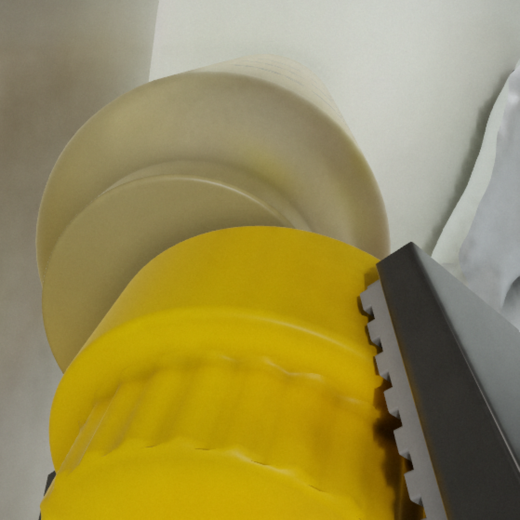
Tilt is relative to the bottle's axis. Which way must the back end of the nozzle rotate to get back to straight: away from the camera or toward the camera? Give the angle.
Toward the camera, 13.1°
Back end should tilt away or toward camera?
toward
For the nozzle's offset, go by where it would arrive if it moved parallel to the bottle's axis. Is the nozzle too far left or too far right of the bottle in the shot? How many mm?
Right, 17.2 mm
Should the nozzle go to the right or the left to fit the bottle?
It should go to the left.
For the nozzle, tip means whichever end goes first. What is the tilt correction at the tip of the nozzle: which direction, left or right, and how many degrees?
Left, 6.1°
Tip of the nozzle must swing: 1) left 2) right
1
